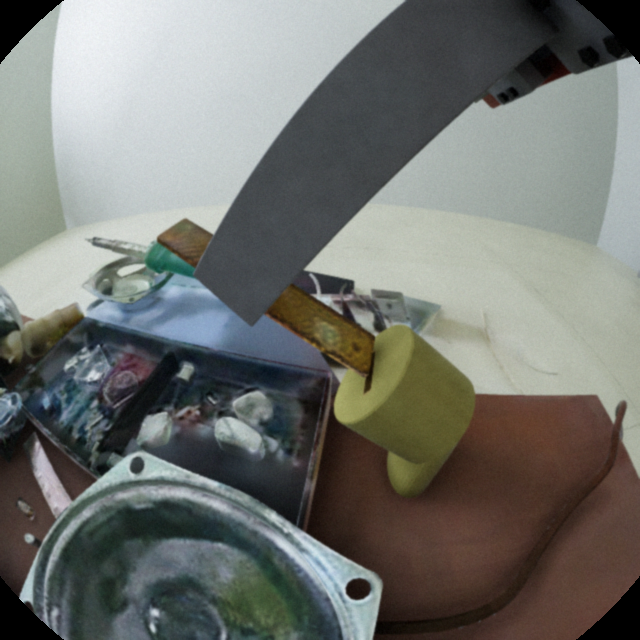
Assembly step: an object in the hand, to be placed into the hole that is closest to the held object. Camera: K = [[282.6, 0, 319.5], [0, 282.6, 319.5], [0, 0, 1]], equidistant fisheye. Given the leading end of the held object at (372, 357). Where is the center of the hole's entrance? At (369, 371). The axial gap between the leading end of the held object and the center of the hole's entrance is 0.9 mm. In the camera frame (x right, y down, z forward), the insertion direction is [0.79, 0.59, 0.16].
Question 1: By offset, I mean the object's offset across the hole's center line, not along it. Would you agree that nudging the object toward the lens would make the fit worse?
No

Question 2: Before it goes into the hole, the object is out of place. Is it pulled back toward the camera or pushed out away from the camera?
Pushed out

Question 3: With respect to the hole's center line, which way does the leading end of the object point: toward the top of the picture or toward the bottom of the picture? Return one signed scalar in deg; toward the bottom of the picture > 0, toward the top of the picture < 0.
-4

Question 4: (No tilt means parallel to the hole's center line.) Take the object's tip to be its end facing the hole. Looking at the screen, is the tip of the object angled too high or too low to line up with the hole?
Too high

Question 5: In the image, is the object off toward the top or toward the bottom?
Top

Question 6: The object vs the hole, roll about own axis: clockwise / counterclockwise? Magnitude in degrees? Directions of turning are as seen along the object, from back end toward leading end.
10° clockwise

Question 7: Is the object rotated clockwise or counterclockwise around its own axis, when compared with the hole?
Clockwise

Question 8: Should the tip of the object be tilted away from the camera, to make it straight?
Yes

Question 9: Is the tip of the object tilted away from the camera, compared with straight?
No

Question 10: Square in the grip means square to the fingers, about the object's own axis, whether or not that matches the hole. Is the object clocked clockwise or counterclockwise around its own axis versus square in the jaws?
Clockwise
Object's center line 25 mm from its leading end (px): (299, 312)
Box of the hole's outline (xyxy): [363, 350, 375, 394]
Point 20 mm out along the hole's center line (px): (314, 331)
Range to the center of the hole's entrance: 8.2 cm
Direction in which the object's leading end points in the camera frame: [0.84, 0.53, 0.08]
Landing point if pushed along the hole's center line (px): (374, 359)
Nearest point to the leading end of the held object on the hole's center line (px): (367, 369)
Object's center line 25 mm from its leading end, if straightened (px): (303, 307)
